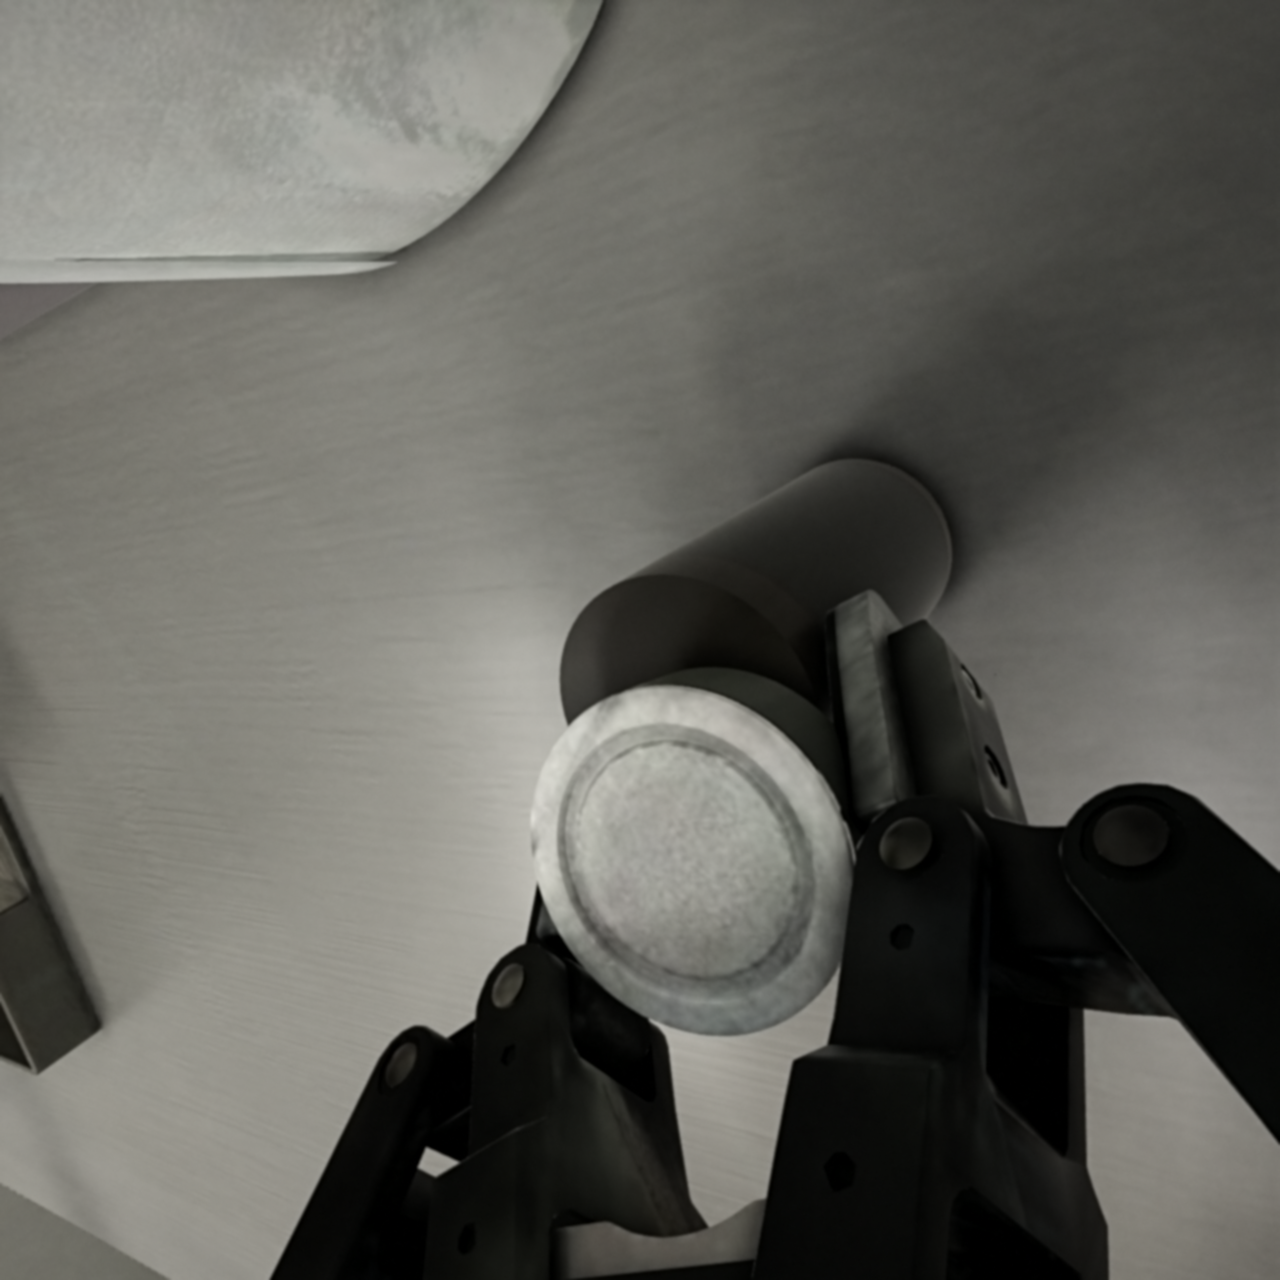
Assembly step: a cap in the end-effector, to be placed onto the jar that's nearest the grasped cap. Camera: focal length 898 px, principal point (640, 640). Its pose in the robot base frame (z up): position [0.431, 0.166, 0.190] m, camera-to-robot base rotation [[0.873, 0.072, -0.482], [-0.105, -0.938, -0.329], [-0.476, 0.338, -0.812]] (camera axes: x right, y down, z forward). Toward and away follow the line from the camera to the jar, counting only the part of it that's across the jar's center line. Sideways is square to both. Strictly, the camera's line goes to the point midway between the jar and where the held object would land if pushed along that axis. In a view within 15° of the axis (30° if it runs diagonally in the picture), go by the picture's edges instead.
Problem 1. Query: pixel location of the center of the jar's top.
(681, 714)
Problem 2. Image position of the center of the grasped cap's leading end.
(722, 827)
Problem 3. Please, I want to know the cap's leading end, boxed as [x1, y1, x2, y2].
[585, 667, 885, 984]
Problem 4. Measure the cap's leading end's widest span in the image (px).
334 px
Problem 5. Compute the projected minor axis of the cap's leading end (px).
281 px
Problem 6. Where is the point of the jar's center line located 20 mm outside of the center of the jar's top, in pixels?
(608, 781)
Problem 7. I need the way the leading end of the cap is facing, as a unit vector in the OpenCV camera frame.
[0.48, -0.13, 0.87]
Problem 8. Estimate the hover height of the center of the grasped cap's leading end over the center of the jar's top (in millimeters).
12.6 mm
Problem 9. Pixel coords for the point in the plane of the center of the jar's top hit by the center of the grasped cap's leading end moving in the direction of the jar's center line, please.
(759, 780)
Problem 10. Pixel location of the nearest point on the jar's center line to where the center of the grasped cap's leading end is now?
(638, 754)
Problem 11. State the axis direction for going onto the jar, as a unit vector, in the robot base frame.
[0.00, 0.00, -1.00]
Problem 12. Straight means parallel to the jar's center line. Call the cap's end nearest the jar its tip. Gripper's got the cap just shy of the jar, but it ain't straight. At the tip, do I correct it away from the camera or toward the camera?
Toward
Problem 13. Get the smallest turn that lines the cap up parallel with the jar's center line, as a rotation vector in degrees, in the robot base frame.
[13, -1, 0]
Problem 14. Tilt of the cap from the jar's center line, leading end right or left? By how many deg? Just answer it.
right, 8°
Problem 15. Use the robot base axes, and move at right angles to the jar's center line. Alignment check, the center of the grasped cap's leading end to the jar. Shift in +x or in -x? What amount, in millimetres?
-x, 11.0 mm
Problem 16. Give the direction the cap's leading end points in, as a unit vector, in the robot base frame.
[-0.01, -0.22, -0.98]
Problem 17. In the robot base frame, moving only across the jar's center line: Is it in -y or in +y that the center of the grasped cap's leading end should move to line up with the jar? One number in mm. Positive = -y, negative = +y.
-8.6
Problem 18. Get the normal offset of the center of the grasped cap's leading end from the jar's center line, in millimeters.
14.0 mm
